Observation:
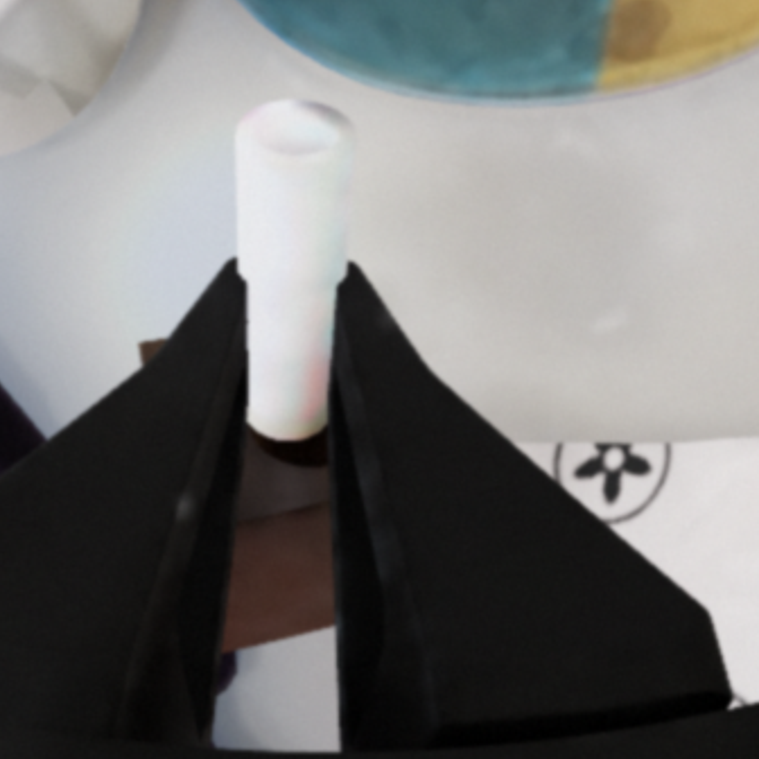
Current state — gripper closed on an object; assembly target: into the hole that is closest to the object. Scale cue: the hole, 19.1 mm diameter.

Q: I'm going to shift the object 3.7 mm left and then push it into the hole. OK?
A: No. That move goes the wrong way. Swing the object's rear end 5 degrees away from the camera, pivoting on its leading end. Shift the object 3.7 mm right. Then push it straight in.
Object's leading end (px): [288, 406]
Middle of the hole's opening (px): [312, 419]
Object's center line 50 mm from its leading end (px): [296, 129]
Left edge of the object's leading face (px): [241, 404]
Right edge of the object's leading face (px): [334, 406]
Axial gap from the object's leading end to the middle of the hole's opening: 2.8 mm
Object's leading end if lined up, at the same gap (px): [312, 407]
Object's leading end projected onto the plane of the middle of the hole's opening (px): [288, 418]
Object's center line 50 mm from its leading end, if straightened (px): [285, 110]
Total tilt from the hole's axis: 5 degrees
